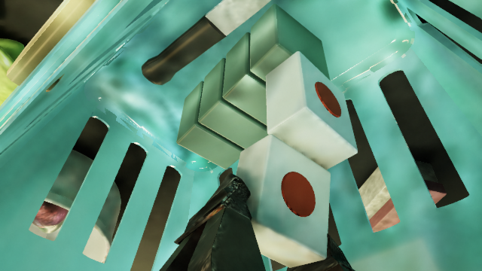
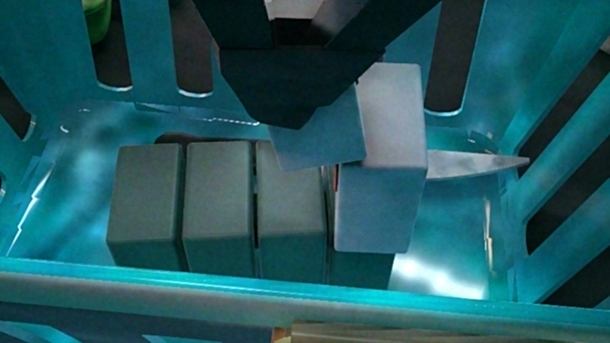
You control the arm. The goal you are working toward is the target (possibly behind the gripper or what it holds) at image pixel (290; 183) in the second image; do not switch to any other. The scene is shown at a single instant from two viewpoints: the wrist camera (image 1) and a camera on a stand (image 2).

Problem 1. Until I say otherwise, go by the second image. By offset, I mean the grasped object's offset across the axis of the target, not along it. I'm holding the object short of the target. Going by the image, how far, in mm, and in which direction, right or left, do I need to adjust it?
8 mm, left
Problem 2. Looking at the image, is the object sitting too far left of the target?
No
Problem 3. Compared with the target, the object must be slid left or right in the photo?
Left
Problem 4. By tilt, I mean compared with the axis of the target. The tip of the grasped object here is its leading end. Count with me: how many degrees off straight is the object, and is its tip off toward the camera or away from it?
2 degrees, toward the camera.
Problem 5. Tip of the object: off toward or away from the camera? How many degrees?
Toward, 2°
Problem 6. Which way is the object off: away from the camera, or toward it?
toward
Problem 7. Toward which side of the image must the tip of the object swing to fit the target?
Left
